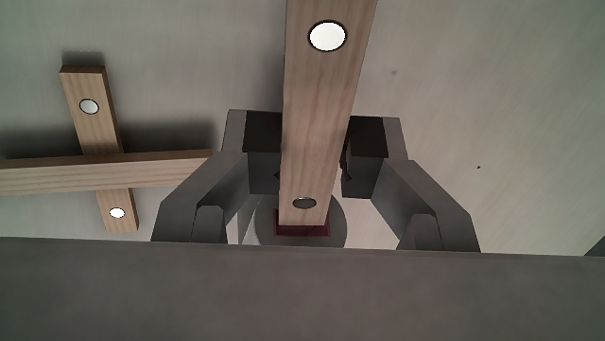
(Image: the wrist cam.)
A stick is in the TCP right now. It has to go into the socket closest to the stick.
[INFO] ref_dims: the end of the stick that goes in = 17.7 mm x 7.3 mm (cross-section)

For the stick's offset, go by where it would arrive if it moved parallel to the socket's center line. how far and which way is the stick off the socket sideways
1.6 mm left
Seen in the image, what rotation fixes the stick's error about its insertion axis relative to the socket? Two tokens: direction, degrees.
anticlockwise 4
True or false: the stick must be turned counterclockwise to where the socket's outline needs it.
True
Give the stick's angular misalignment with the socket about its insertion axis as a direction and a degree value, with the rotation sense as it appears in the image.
clockwise 4 deg
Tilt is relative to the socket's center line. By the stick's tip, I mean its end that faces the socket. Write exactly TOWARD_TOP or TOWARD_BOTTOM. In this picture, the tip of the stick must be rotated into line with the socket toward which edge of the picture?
TOWARD_TOP
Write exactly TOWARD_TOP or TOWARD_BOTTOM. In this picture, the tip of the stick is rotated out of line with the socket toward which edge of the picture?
TOWARD_BOTTOM
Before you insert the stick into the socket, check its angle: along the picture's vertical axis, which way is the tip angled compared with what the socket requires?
Down
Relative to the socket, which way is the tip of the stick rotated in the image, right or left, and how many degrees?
Right, 10 degrees
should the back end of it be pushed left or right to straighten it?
right
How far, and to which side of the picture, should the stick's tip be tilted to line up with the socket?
10° to the left
